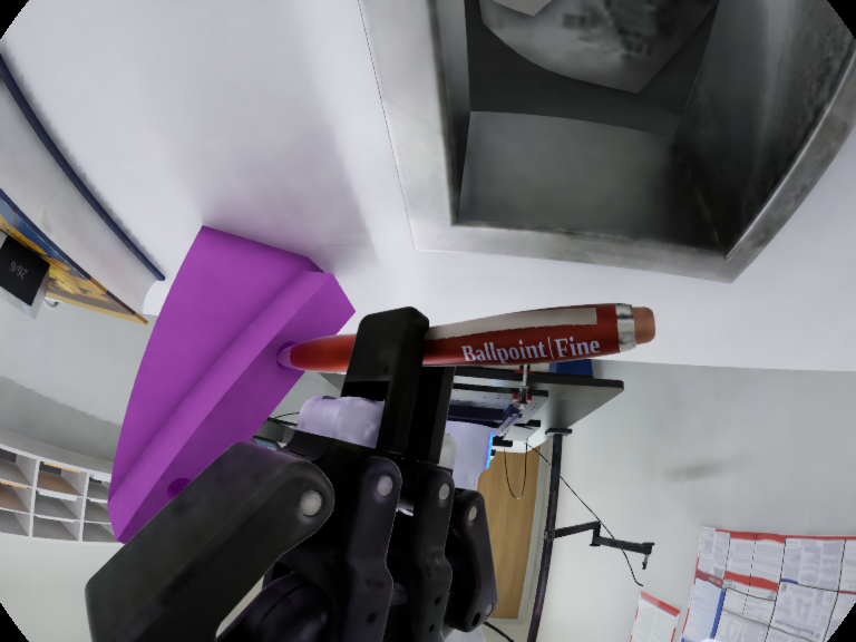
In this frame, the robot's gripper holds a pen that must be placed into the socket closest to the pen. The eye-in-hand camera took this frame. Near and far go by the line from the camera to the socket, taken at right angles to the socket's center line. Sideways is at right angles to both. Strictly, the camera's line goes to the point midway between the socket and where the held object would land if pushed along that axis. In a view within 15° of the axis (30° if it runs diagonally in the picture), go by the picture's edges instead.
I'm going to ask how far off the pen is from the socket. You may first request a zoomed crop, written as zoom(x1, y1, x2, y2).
zoom(210, 300, 330, 420)
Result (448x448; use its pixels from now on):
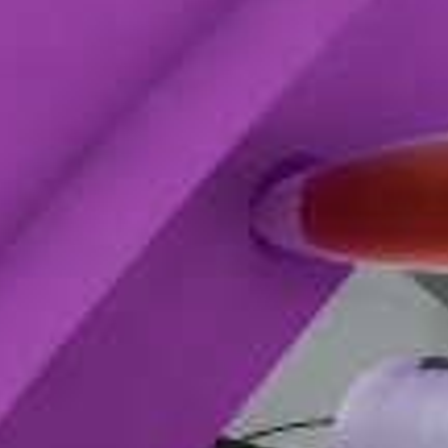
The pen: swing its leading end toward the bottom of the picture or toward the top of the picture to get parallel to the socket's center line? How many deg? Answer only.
Up, 14.5°
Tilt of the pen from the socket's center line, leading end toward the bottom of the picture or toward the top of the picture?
Down
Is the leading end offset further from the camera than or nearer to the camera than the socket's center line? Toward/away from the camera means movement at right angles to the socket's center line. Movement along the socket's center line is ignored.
Nearer
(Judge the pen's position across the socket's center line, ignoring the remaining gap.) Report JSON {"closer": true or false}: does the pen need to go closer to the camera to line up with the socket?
{"closer": false}
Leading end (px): (261, 216)
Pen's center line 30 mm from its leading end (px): (421, 206)
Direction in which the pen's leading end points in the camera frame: [-0.82, 0.11, 0.56]
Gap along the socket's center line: 1.7 mm
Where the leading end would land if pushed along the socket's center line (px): (254, 212)
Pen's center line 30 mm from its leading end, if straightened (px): (412, 286)
